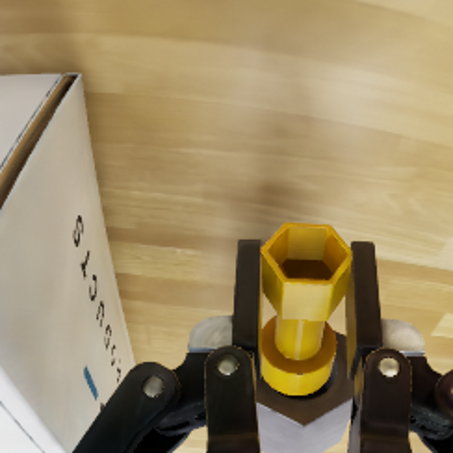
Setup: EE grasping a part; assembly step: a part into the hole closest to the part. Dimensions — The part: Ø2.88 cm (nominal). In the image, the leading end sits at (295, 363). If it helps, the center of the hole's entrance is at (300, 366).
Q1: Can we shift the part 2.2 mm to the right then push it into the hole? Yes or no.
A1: Yes. It's already straight, so go ahead.
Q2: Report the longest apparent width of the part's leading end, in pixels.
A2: 72 px
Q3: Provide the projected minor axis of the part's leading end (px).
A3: 62 px
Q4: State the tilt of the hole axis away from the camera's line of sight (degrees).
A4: 28°
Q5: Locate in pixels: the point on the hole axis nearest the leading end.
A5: (301, 363)
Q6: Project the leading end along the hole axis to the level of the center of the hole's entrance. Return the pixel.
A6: (295, 366)
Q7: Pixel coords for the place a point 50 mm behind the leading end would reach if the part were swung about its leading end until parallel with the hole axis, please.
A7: (304, 287)
